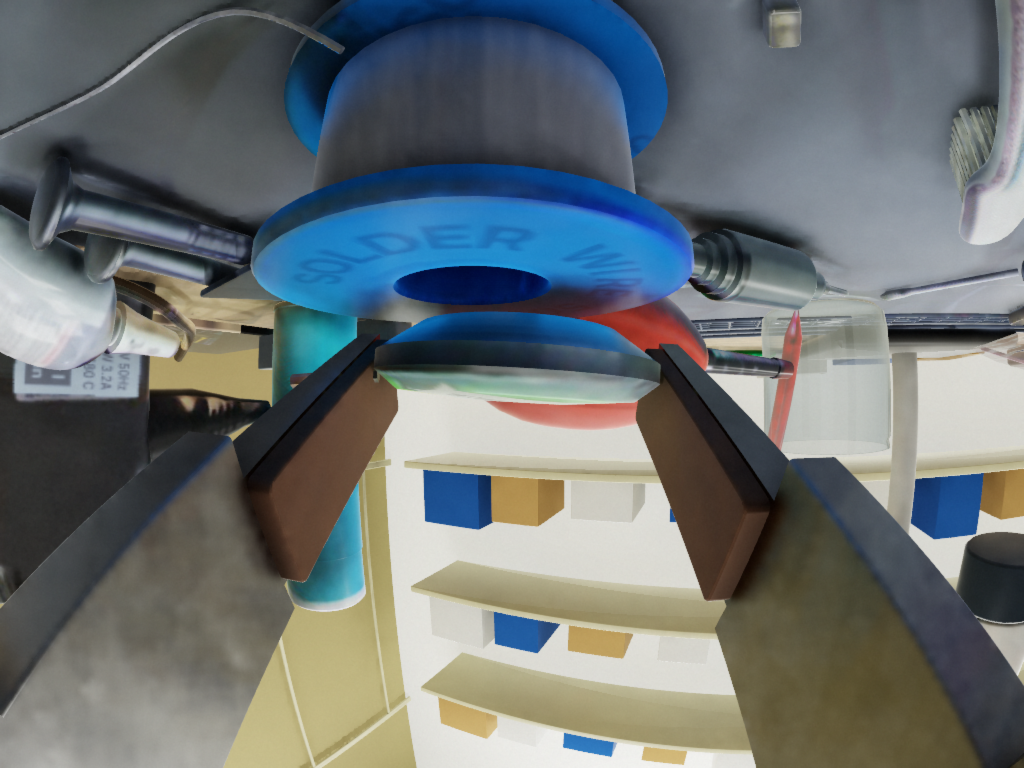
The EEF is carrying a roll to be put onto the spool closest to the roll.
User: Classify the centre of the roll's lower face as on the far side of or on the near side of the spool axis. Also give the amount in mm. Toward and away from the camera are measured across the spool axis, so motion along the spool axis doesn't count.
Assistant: far side, 19.0 mm
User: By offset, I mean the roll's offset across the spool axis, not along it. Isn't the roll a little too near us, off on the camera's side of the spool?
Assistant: No
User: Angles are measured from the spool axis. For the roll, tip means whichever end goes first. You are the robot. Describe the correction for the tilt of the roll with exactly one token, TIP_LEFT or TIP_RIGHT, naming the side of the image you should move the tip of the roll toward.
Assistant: TIP_LEFT
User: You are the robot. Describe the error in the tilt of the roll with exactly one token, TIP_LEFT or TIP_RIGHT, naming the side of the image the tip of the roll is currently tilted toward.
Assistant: TIP_RIGHT
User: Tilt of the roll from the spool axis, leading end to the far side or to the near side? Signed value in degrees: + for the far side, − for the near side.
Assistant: 0
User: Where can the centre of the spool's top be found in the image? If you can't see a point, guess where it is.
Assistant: [472, 288]
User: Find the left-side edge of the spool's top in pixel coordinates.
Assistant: [276, 298]
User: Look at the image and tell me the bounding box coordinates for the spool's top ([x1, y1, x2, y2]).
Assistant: [250, 194, 696, 324]
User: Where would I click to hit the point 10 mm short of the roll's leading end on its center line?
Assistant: [516, 390]
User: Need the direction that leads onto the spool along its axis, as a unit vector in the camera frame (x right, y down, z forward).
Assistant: [-0.01, -1.00, 0.03]
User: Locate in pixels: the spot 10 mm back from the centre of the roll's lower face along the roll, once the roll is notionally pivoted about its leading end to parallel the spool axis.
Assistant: [520, 390]
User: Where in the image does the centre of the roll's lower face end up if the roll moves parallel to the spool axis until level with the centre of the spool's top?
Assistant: [519, 314]
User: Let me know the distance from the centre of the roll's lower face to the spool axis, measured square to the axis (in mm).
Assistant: 20.2 mm
